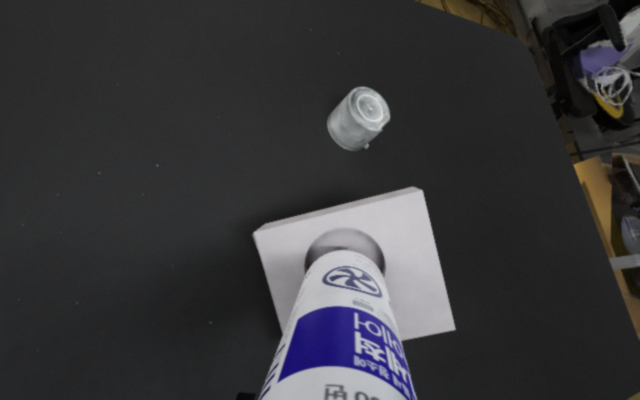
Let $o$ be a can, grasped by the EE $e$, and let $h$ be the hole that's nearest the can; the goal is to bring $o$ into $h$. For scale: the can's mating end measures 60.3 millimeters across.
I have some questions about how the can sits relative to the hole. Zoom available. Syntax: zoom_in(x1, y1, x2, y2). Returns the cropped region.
zoom_in(240, 170, 470, 400)
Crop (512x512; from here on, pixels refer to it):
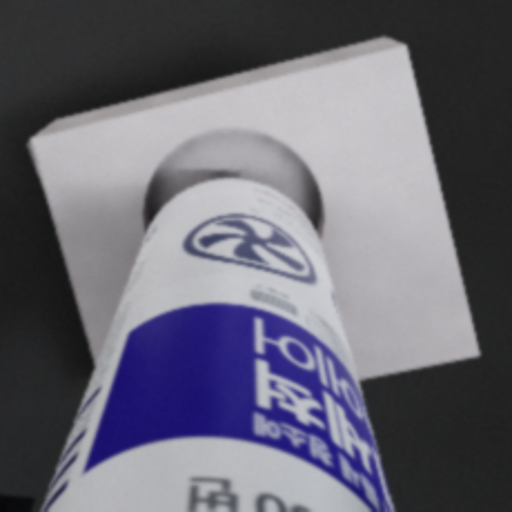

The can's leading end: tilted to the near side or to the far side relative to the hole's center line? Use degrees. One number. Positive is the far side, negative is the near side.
-0.6

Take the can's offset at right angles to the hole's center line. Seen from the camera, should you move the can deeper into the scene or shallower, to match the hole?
Shallower

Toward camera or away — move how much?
14.2 mm toward the camera.

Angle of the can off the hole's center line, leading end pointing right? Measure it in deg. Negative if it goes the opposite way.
0.3

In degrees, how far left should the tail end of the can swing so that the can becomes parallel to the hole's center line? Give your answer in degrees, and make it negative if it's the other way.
-0.3
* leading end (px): (231, 261)
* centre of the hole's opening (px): (232, 216)
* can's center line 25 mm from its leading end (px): (230, 293)
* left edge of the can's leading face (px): (145, 256)
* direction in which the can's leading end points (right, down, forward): [0.09, -0.13, 0.99]
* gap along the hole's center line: 3.7 mm
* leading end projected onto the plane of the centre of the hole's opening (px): (232, 257)
